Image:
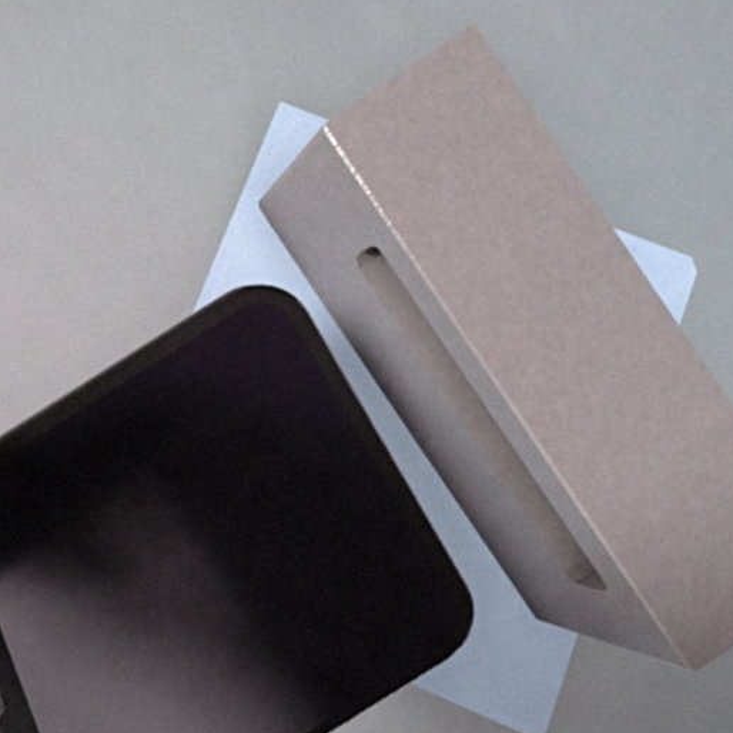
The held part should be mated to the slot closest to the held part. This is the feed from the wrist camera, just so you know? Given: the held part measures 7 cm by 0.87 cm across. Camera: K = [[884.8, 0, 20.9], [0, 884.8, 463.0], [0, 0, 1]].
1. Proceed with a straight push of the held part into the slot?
Not yet. Turn the held part 6 degrees counterclockwise, as seen from its back end. Shift the held part 0.0045 m down in the image and 0.0171 m farther from the camera. Then slide it straight in.
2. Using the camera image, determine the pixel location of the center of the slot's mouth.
[476, 418]
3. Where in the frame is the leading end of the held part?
[382, 448]
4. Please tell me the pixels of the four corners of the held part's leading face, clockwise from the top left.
[278, 286], [295, 281], [486, 611], [460, 599]
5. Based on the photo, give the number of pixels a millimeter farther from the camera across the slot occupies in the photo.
2.3
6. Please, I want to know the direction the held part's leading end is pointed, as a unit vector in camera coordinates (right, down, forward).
[0.85, -0.53, -0.01]
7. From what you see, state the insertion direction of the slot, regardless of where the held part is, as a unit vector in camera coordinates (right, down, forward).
[0.83, -0.56, -0.03]
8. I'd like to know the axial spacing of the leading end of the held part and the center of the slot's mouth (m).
0.0218 m
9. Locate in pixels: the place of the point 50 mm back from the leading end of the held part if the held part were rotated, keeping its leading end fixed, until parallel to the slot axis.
[125, 619]
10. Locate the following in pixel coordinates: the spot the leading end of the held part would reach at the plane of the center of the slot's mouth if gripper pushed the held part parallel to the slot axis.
[496, 373]
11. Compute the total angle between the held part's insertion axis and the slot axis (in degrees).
2 degrees
